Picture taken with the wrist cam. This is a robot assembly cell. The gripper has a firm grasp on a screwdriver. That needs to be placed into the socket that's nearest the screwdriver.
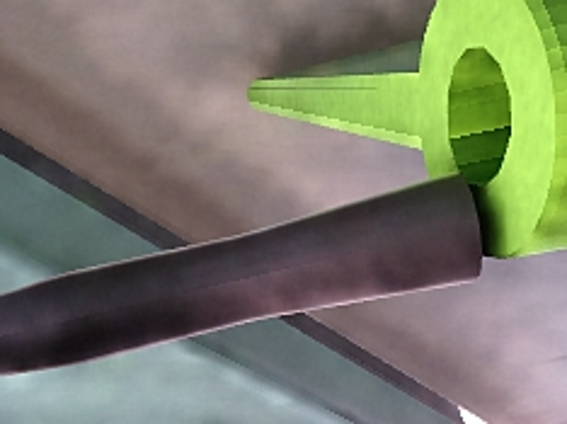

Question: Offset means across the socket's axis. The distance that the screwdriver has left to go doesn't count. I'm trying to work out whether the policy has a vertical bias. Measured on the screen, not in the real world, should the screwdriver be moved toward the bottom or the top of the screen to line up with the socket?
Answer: Top
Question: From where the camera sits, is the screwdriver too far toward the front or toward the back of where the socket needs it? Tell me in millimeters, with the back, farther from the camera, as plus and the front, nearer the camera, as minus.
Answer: +1.7 mm
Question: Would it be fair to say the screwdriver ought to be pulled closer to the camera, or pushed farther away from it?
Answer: pulled
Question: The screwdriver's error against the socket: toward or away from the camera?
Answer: Away
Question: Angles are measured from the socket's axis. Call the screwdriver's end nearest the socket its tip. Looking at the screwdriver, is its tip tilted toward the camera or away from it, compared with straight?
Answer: toward
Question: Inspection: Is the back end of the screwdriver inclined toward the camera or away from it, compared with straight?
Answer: The back end is inclined 10° away from the camera.
